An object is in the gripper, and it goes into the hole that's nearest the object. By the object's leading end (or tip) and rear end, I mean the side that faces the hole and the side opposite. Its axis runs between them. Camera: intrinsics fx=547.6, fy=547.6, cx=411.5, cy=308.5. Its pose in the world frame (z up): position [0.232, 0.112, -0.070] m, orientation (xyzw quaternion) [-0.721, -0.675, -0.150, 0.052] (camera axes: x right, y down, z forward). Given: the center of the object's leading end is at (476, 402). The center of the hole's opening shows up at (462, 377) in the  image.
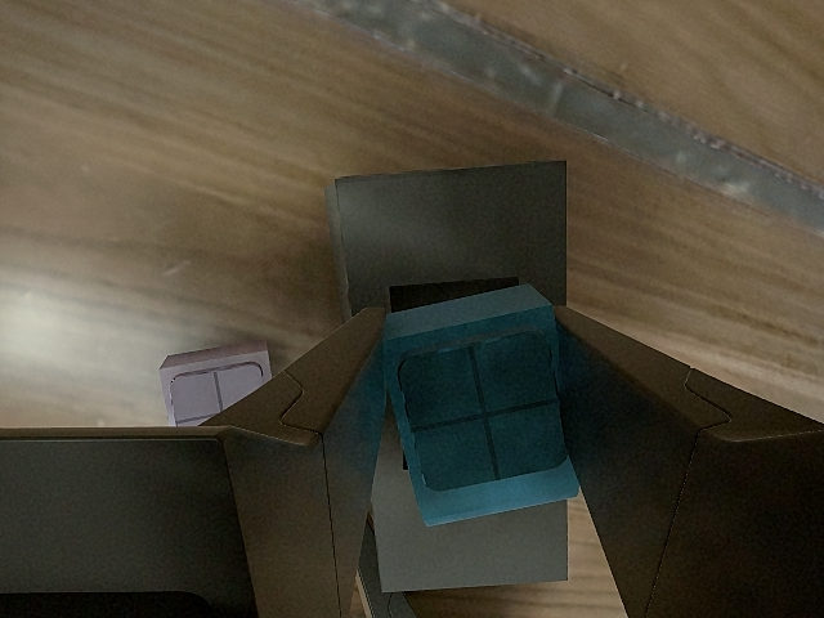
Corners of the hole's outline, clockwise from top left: (385, 286), (528, 275), (533, 461), (402, 470)
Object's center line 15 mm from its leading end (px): (485, 433)
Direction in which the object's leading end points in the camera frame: [-0.01, -0.24, 0.97]
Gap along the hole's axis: 21 mm
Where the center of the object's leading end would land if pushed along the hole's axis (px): (467, 366)
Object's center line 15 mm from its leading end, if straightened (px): (485, 435)
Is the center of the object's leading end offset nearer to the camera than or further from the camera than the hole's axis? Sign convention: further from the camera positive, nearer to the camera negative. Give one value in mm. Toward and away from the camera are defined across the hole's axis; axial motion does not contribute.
-3
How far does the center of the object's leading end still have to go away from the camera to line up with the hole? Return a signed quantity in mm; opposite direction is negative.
3
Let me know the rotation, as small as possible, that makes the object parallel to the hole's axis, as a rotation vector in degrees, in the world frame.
[1, 2, 0]
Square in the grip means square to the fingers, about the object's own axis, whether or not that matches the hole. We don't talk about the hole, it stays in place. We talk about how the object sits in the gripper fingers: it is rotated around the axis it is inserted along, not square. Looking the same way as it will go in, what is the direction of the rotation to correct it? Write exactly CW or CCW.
CW
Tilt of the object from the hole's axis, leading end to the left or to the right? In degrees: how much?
1° left
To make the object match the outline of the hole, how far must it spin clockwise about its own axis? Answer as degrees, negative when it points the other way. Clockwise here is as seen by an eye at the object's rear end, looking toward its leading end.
8
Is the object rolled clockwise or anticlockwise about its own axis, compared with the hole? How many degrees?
8° anticlockwise
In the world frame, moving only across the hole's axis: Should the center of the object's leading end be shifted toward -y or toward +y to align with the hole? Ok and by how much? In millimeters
1 mm -y
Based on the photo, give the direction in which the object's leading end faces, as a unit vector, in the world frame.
[-0.09, 0.28, -0.95]
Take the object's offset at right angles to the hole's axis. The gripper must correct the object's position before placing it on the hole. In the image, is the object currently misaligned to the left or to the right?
To the right
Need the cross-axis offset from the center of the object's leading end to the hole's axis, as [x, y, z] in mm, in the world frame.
[3.2, -1.1, -0.8]
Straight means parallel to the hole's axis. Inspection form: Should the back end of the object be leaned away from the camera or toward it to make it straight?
The back end should be leaned 2° away from the camera.
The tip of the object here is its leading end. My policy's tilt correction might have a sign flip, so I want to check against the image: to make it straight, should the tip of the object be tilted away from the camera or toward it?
The tip should be tilted toward the camera.
